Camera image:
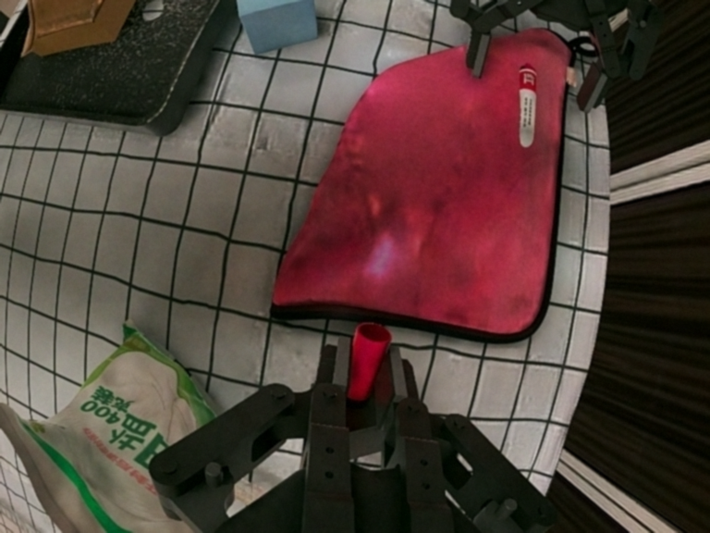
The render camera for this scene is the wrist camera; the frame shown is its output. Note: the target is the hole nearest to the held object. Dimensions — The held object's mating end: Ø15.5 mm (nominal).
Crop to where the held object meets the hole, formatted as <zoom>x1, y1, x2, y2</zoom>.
<zoom>260, 290, 400, 430</zoom>
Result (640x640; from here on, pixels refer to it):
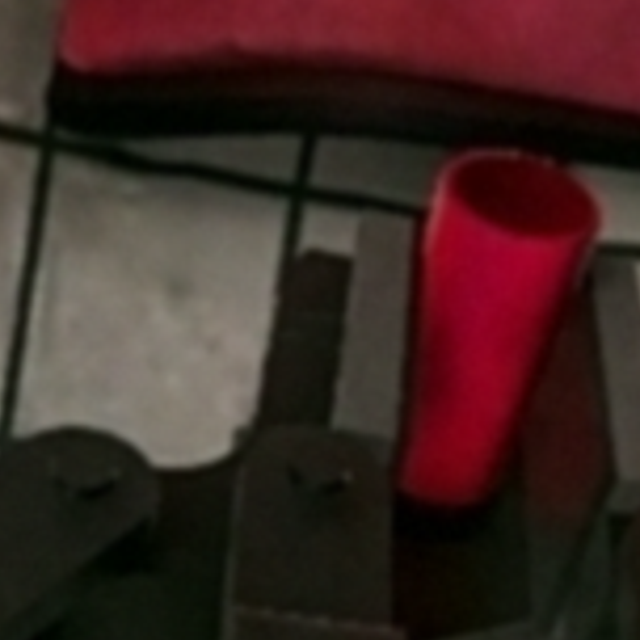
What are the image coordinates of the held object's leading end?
(437, 466)
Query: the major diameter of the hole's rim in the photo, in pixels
149
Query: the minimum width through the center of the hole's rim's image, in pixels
106
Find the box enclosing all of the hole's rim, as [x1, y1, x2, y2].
[359, 433, 504, 543]
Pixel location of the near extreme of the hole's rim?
(414, 538)
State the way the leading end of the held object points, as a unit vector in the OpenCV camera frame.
[-0.23, 0.90, 0.36]
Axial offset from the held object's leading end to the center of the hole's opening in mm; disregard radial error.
3.1 mm
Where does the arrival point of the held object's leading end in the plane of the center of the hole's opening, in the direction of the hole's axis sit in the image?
(431, 484)
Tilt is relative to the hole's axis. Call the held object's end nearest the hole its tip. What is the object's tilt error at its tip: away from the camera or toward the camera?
The tip is off by 5° toward the camera.
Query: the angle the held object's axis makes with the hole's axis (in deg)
5
